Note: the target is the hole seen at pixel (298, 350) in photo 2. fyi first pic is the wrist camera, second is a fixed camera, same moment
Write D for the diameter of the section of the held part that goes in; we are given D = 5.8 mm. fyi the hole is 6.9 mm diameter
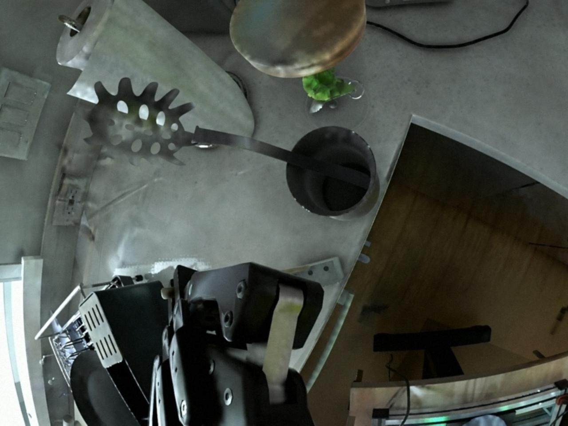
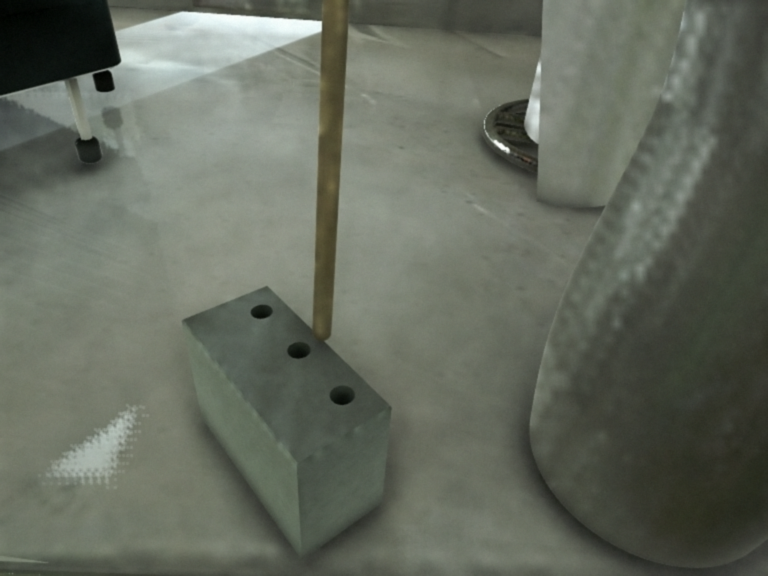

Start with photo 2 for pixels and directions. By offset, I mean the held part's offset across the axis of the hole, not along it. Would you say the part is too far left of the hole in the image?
No

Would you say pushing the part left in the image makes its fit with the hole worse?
No

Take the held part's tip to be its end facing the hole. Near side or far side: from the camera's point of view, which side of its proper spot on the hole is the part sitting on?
Far side

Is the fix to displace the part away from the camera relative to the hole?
No

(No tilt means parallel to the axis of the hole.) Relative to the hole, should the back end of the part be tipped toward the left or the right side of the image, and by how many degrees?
Toward the left side, 3 degrees

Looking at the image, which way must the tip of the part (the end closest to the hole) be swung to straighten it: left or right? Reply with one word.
right

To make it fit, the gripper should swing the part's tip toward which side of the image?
Right

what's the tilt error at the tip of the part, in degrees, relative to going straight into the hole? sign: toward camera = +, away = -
+5°
